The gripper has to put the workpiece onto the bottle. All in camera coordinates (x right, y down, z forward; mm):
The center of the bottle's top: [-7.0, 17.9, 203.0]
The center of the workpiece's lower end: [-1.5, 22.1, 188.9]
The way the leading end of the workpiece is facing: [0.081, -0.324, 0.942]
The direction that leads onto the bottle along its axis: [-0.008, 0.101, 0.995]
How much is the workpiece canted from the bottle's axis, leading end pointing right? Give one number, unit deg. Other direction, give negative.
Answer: 5
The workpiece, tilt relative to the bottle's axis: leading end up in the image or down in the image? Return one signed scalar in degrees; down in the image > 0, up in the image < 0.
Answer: -25
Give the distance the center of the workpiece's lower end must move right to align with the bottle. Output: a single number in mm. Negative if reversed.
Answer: -5.3
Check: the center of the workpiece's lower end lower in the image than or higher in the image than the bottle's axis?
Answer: Lower
